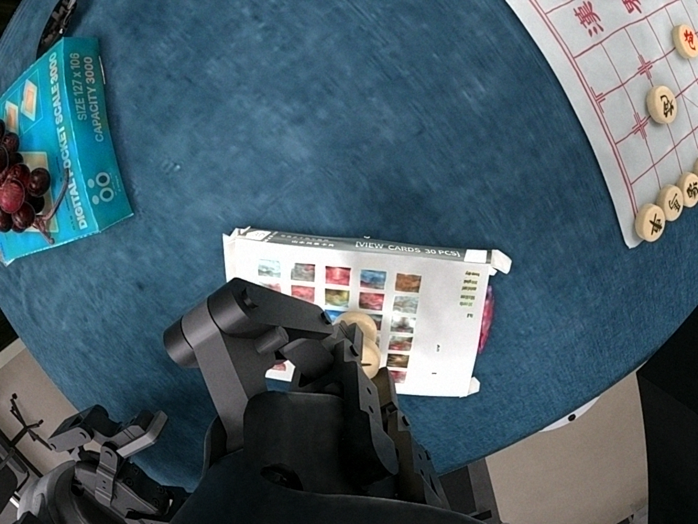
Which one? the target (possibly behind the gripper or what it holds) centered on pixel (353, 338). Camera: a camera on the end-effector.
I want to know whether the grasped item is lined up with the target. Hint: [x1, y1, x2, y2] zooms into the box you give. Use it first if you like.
[310, 290, 410, 390]
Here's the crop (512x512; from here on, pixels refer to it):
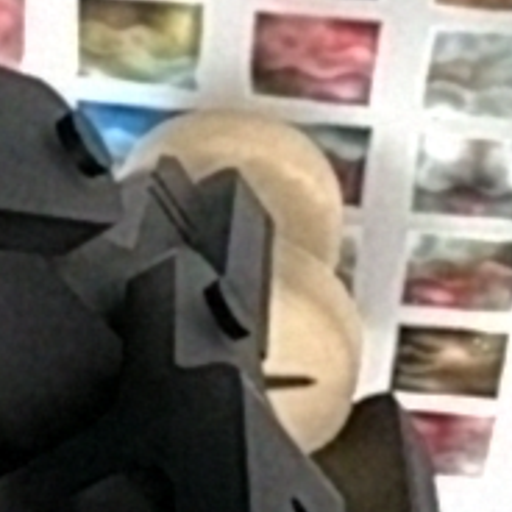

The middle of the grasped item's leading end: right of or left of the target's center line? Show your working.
Leading end at (246, 331), target at (223, 247)
Gap along the axis ≈ 6.6 mm
Pushed straight on, it lands at (249, 295)
Its miss has a component of 30.9 px right
Scale that way ≈ 9.19 px/mm
Offset = 30.9 / 9.19 = 3.4 mm
Final answer: Right

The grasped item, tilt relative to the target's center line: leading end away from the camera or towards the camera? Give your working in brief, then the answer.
If it were straight, the grasped item would be seen about 37° from end-on
It's seen about 31° from end-on
Its back end leans 37 - 31 = 6° towards the camera, so its leading end points away from the camera
Final answer: Away

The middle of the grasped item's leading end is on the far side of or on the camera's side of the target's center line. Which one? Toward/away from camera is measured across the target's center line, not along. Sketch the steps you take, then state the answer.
Leading end at (246, 331), target at (223, 247)
Gap along the axis ≈ 6.6 mm
Pushed straight on, it lands at (249, 295)
Its miss has a component of 45.3 px away from the camera
Scale that way ≈ 7.45 px/mm
Offset = 45.3 / 7.45 = 6.1 mm
Final answer: Far side
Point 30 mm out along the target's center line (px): (202, 425)
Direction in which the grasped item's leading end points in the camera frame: [0.21, -0.24, 0.95]
